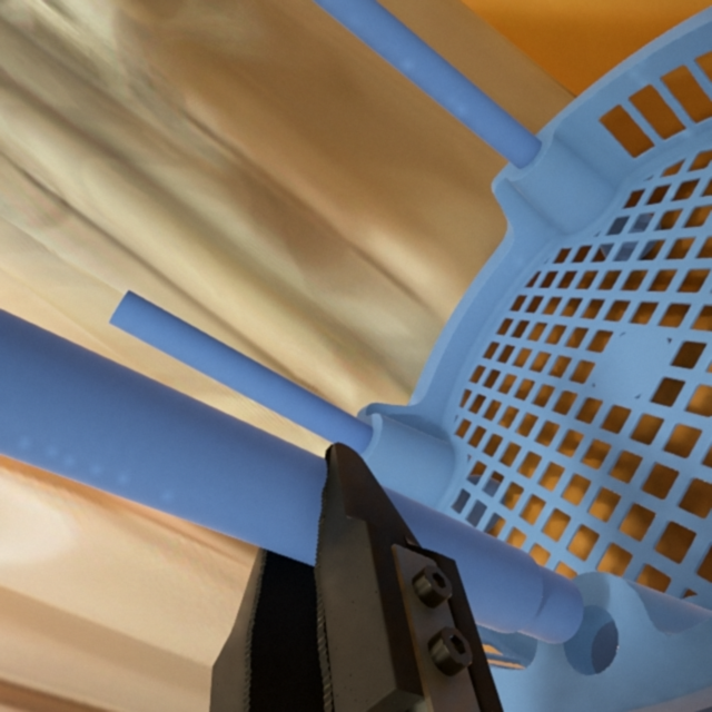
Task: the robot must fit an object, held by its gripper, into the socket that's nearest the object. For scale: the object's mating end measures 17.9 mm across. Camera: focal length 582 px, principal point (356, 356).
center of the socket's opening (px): (589, 639)
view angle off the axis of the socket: 42 deg
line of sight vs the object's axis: 37 deg
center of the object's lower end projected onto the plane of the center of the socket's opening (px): (597, 629)

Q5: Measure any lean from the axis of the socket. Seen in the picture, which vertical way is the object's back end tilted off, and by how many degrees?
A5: Down, 3°

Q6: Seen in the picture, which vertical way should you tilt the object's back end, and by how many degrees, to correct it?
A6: Up, 3°

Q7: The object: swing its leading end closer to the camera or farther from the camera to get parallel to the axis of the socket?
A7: closer

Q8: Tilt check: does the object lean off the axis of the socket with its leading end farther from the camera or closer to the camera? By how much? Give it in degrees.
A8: 8 deg farther

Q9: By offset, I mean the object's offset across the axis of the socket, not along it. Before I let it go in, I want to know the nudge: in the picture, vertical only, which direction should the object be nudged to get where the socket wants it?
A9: Down

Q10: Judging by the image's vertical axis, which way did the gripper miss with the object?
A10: Up

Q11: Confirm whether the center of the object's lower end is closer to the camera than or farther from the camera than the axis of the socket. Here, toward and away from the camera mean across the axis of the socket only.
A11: closer

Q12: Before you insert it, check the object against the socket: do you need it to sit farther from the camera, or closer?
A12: Farther
